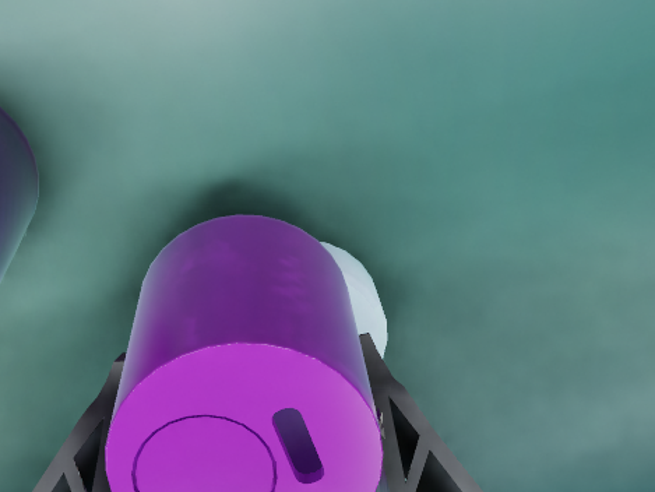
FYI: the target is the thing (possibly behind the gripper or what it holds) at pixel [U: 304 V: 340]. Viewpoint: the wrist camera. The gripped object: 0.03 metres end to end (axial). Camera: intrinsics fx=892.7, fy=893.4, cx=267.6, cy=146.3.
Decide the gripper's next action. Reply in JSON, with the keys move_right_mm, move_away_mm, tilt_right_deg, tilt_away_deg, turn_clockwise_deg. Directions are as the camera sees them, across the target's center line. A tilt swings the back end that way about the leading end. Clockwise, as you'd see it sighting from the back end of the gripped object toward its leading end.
{"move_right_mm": 7.4, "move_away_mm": 7.4, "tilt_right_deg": 1, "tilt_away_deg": 1, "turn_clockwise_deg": 0}

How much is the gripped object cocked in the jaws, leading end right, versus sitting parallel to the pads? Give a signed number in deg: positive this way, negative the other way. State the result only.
1

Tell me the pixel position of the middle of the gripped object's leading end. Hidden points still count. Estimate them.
(244, 310)

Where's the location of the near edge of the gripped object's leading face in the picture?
(232, 213)

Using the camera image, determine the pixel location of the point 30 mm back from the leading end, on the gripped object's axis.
(244, 463)

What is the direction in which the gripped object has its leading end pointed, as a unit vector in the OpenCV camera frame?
[-0.02, -0.33, 0.94]

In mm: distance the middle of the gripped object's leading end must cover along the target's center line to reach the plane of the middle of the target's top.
3.0 mm

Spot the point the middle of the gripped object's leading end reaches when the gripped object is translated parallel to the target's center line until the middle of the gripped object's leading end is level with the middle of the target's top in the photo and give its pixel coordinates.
(244, 298)

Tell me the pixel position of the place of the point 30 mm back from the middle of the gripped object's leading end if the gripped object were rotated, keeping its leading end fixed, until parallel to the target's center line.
(252, 465)

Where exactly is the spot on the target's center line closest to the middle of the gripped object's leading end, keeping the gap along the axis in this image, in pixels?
(306, 352)
